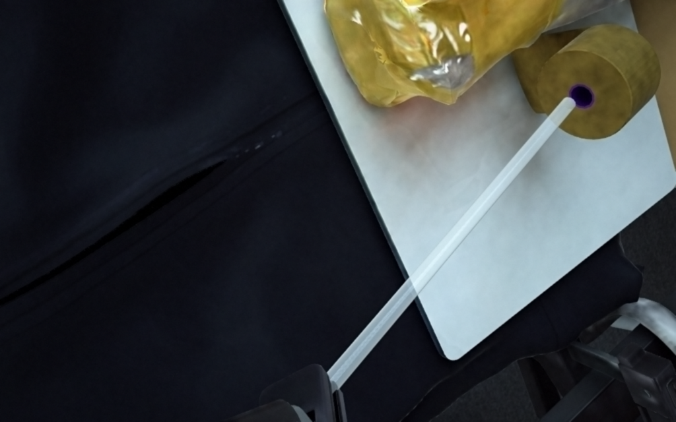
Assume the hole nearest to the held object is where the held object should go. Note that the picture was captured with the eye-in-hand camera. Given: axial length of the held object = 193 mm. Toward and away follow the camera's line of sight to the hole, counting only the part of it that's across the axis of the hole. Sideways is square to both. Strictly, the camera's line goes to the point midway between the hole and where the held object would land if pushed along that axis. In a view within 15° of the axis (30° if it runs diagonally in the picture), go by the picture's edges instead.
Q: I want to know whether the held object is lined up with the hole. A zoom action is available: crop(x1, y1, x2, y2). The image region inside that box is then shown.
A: crop(520, 50, 620, 150)
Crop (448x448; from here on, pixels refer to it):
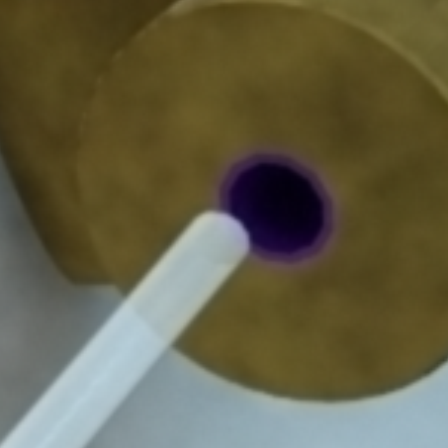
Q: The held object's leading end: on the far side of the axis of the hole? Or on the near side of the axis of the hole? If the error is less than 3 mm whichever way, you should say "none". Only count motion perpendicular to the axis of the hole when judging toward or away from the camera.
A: none
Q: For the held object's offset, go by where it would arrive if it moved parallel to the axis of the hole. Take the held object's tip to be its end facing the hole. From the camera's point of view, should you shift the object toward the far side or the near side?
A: The near side
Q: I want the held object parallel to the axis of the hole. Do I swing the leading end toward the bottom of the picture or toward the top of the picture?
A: down
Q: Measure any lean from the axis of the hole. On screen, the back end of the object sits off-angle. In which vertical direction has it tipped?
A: Down
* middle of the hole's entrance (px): (275, 208)
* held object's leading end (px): (219, 238)
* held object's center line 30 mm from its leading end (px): (70, 414)
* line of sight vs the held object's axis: 40.3°
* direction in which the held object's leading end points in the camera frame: [0.63, -0.61, 0.47]
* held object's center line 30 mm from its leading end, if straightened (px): (47, 391)
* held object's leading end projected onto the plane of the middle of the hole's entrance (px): (252, 209)
